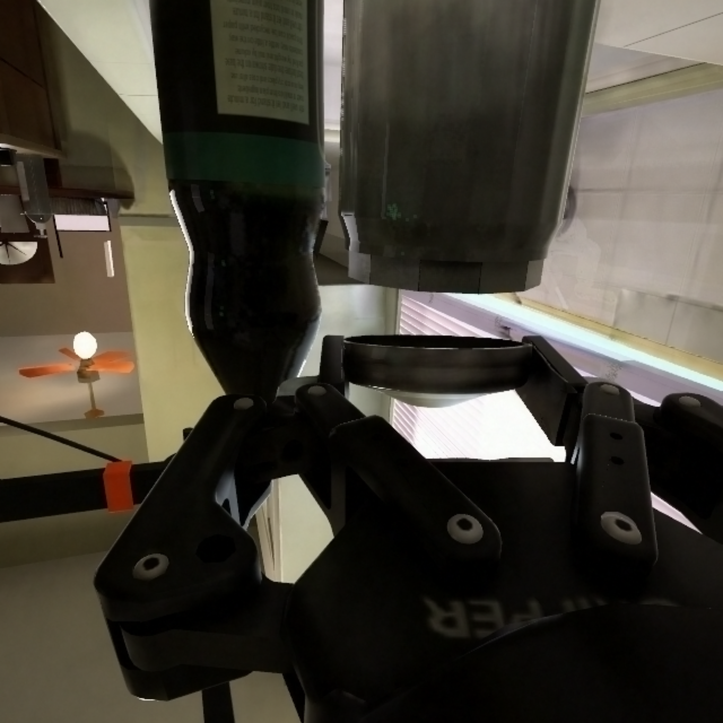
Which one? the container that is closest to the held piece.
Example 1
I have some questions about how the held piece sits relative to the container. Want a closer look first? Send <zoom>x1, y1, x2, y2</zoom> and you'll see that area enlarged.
<zoom>340, 140, 720, 520</zoom>
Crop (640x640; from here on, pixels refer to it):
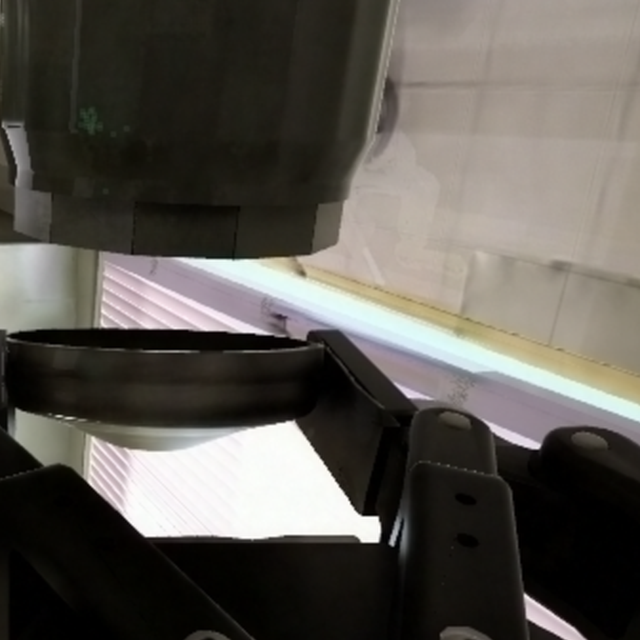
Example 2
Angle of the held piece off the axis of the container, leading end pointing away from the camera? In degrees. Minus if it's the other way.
12
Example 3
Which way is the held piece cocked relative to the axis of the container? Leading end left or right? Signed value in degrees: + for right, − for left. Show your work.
Leading end at x=155, y=337
20 mm back along its center line: x=152, y=430
If it were straight, that would be at x=147, y=425
The difference has a component of 5.4 px right
At about 4.65 px/mm, that's 5.4 / 4.65 = 1.2 mm
Its tail end leans asin(1.2 / 20) = 3° that way, so its leading end points left
Final answer: -3
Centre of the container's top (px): x=170, y=232
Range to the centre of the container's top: 16.0 cm
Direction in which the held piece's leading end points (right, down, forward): [0.02, -0.99, -0.12]
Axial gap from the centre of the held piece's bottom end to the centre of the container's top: 23.1 mm
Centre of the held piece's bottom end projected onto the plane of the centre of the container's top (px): x=165, y=228
